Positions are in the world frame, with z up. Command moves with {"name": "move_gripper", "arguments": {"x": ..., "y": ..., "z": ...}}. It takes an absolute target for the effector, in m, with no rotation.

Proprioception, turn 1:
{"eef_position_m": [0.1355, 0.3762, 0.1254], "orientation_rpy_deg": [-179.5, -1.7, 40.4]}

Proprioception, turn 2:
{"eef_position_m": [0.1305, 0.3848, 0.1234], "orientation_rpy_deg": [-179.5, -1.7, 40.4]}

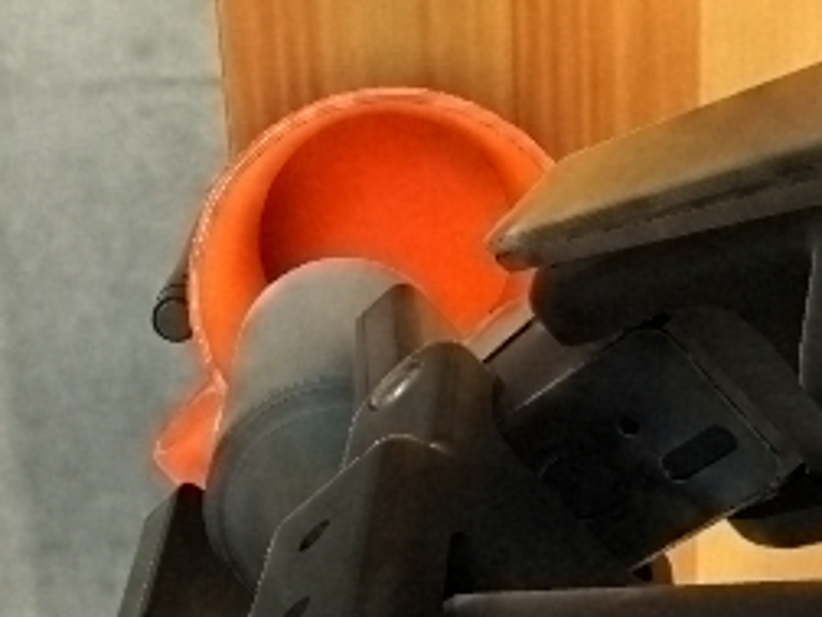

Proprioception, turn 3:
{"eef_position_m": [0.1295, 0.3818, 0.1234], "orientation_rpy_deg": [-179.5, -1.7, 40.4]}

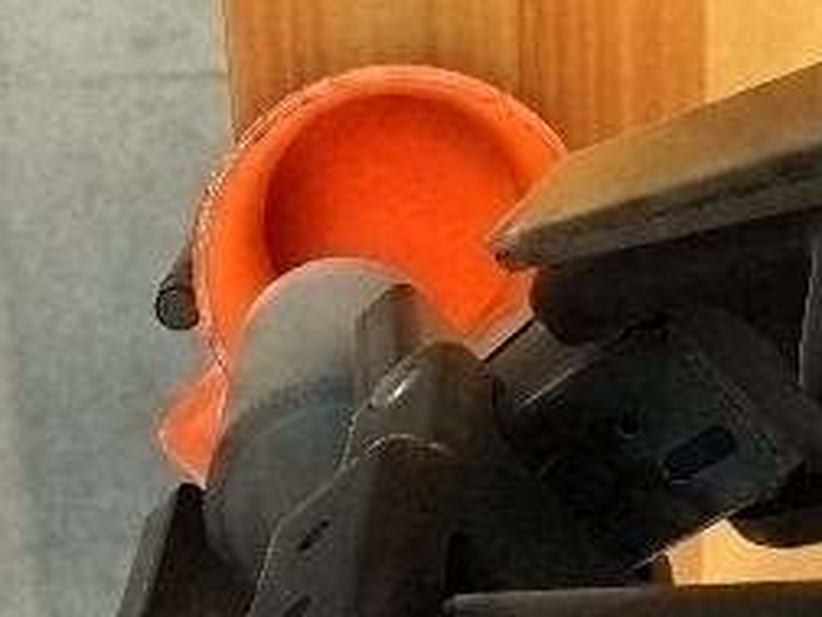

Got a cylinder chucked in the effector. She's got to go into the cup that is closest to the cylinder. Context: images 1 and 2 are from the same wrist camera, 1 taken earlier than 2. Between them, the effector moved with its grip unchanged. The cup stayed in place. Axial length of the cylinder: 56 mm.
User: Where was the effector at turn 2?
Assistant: [0.1305, 0.3848, 0.1234]

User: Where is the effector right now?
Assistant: [0.1295, 0.3818, 0.1234]
